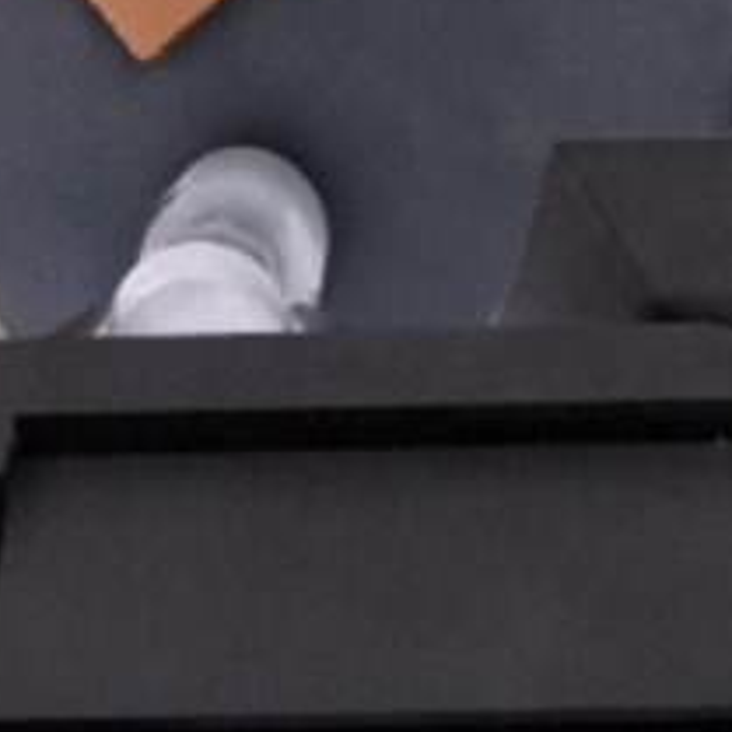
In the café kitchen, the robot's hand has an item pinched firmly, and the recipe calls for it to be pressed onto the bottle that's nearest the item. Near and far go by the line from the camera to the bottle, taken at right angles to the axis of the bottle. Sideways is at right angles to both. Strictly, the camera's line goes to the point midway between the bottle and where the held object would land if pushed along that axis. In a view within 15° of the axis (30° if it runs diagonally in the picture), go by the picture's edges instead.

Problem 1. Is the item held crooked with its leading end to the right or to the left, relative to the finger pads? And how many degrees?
Unclear from this view: somewhere between 50.0° left and 14.0° right. I'd look again from closer, or from another side.
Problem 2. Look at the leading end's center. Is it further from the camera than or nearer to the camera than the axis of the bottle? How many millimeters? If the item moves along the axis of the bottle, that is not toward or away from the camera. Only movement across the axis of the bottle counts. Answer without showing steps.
0 mm
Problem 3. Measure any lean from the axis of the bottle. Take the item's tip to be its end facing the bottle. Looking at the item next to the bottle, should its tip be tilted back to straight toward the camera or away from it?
Its tip should be tilted back away from the camera.
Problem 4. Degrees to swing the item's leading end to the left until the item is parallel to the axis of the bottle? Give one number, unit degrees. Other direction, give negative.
-13.5
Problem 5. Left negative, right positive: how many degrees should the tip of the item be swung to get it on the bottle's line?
13.5°
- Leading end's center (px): (199, 326)
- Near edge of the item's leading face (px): (236, 244)
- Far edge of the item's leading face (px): (163, 407)
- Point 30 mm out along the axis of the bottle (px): (179, 385)
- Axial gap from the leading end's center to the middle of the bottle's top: 12 mm
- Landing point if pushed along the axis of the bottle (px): (211, 298)
